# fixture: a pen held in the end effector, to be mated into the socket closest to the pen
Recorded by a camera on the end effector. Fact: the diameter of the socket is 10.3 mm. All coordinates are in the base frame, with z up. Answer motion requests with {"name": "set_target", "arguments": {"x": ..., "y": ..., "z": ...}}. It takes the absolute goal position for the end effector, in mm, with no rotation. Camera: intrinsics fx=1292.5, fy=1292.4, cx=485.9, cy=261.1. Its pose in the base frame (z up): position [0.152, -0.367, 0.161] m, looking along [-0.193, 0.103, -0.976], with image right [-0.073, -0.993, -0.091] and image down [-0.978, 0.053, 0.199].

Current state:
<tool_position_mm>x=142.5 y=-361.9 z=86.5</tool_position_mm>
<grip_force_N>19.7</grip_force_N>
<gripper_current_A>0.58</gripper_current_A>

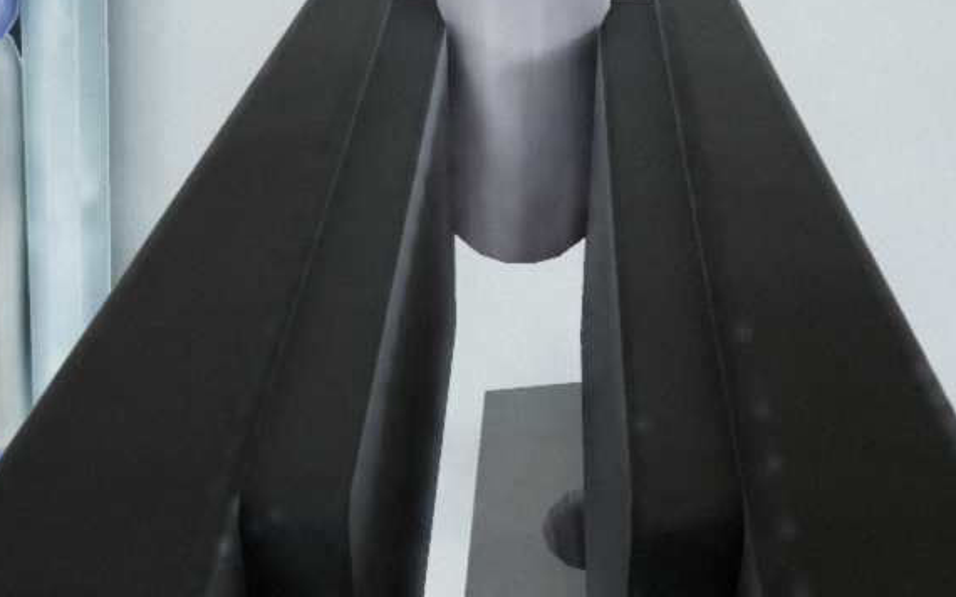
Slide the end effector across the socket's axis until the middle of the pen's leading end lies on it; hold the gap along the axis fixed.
{"name": "set_target", "arguments": {"x": 144.7, "y": -364.2, "z": 80.2}}
